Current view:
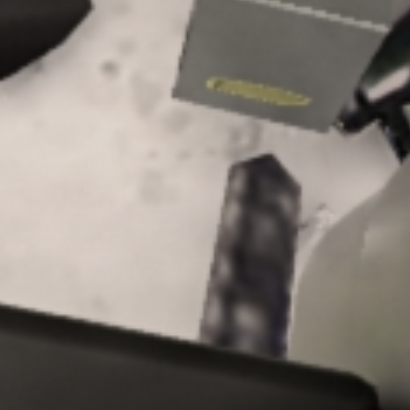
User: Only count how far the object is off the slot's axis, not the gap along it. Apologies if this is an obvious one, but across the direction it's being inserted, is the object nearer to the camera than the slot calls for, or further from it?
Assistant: further

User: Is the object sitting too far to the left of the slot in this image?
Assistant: No

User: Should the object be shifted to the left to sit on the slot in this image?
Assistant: Yes

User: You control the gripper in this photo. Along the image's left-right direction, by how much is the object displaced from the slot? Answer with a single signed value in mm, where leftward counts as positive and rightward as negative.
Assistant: -2.4 mm

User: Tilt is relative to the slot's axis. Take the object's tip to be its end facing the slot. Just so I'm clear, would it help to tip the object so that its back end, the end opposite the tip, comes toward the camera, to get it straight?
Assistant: Yes
